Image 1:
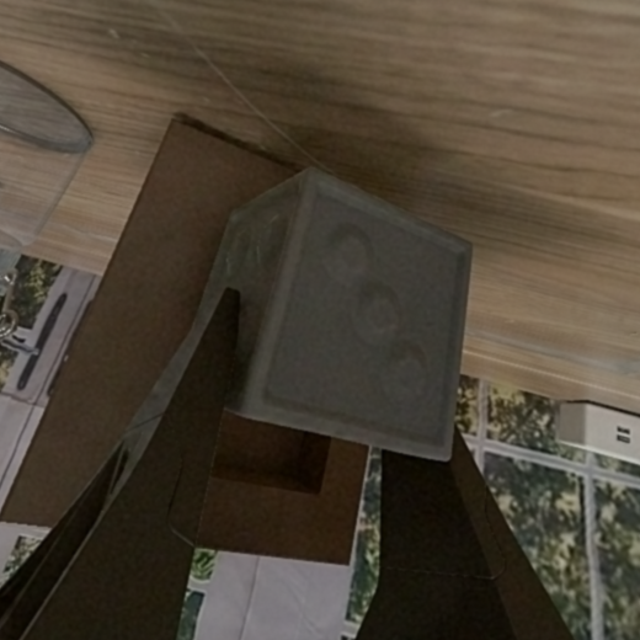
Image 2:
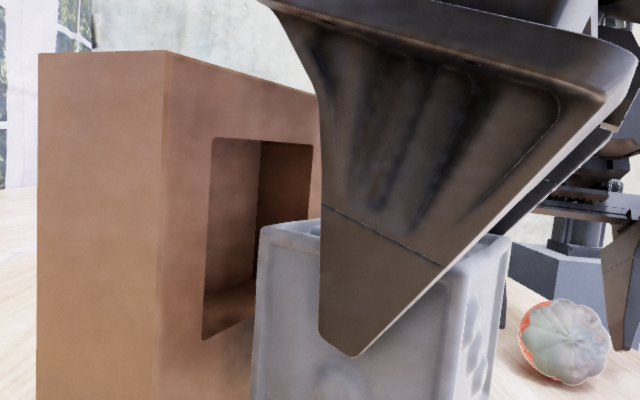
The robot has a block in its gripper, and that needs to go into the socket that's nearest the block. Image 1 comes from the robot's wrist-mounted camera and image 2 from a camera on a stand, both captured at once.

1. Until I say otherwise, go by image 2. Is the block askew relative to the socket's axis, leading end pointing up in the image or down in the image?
up
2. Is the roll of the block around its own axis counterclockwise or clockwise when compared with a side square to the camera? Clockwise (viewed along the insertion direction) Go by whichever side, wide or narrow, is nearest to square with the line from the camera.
counterclockwise
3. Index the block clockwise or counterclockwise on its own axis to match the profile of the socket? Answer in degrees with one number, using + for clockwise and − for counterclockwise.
0.1
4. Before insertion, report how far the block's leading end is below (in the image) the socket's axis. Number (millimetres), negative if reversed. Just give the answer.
19
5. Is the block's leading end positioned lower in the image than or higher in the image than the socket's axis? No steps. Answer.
lower
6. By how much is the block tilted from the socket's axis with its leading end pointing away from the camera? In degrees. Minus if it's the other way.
4.6
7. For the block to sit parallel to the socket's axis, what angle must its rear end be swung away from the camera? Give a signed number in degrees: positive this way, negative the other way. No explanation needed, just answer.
4.6
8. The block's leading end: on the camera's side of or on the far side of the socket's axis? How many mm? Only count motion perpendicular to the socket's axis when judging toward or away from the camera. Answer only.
far side, 13 mm
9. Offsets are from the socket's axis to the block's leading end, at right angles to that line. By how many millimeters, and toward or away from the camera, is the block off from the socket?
13 mm away from the camera.
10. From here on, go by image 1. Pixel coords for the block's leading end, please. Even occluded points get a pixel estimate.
[281, 315]
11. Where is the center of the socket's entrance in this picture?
[266, 387]
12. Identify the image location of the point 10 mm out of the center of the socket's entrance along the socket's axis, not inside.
[276, 390]
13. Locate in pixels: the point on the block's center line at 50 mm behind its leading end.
[369, 313]
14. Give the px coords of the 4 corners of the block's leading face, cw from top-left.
[230, 209], [364, 262], [331, 422], [170, 386]
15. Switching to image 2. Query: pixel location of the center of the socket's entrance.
[265, 228]
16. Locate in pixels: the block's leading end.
[306, 298]
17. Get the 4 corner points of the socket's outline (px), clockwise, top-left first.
[212, 136], [313, 144], [301, 290], [201, 342]
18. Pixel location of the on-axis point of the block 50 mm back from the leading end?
[461, 345]
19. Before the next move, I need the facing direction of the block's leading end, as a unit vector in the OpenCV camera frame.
[-0.84, -0.14, 0.52]
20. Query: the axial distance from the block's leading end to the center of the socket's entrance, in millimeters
14 mm
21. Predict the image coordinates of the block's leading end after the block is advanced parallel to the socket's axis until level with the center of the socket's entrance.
[271, 289]
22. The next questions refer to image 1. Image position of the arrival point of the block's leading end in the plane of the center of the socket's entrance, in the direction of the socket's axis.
[267, 317]
